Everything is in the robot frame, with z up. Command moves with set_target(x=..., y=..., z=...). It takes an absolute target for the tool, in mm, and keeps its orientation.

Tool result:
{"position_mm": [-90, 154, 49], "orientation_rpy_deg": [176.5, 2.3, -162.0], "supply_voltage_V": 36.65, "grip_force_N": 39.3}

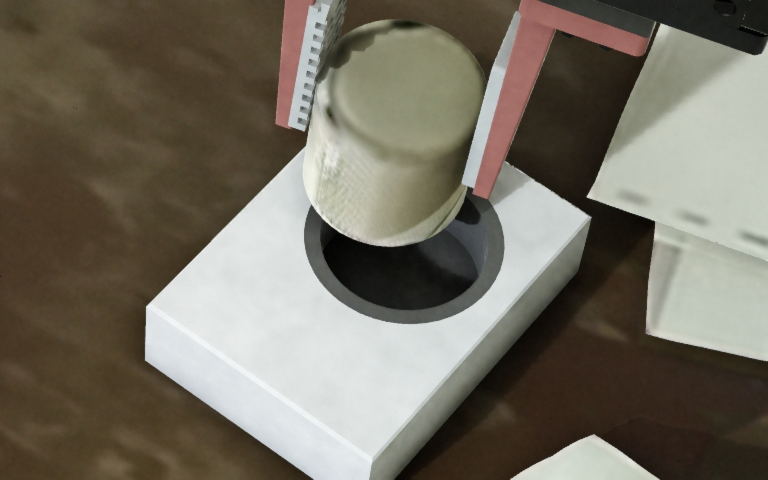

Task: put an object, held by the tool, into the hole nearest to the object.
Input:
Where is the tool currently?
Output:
[-90, 154, 49]
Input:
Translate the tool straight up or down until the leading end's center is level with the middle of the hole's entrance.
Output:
set_target(x=-90, y=154, z=43)
